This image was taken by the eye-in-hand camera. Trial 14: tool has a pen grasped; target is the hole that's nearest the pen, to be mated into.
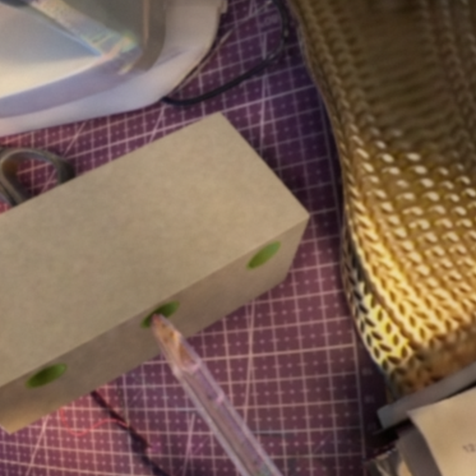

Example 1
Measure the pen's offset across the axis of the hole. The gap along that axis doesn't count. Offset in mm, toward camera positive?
9.9 mm
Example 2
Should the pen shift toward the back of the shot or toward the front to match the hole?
Toward the back
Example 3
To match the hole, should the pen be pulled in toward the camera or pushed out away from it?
Pushed out
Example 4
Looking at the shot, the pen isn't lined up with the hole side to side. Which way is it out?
Left
